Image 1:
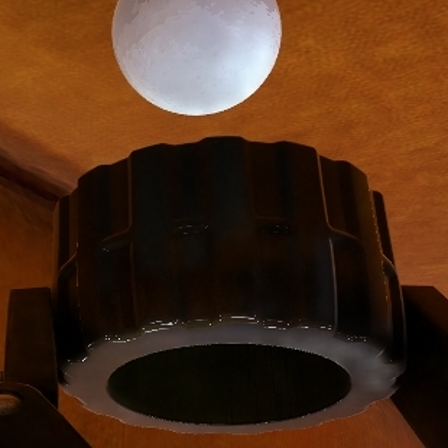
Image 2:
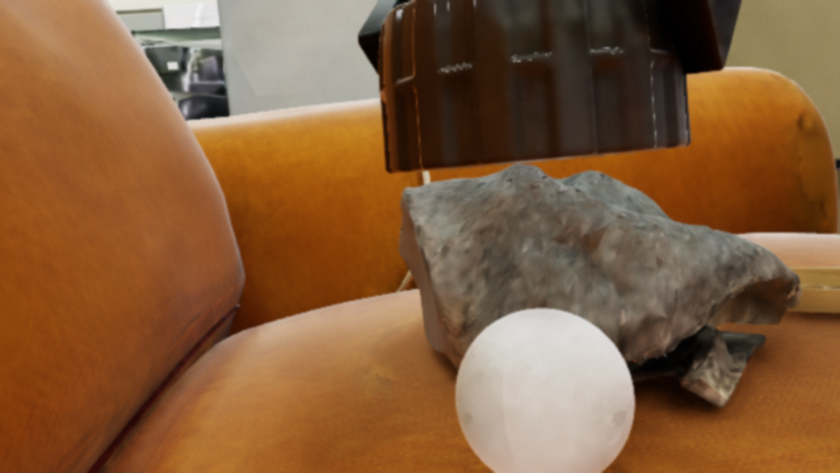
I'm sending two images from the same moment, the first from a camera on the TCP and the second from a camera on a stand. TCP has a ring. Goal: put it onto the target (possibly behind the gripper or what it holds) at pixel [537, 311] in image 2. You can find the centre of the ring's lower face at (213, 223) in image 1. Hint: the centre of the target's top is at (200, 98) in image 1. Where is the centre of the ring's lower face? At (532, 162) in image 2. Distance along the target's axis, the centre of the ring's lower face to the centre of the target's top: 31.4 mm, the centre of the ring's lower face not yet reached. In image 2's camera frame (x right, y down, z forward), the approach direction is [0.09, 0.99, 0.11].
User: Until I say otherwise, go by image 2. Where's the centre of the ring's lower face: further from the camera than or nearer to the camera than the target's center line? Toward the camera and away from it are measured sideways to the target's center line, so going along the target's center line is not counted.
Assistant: further
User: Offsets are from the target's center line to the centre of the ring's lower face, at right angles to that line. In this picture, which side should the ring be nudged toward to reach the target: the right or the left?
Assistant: It should be nudged toward the left.
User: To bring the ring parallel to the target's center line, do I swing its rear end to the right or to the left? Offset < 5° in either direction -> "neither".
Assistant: neither
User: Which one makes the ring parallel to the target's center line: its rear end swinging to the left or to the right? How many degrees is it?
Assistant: 0°
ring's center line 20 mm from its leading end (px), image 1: (221, 323)
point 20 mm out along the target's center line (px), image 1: (207, 178)
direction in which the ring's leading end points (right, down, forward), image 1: [0.05, -0.81, 0.59]
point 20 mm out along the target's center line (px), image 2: (530, 217)
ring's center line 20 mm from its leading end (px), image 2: (525, 65)
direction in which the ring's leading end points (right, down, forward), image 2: [0.09, 0.99, 0.09]
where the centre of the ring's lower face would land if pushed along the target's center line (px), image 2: (542, 309)
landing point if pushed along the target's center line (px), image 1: (202, 90)
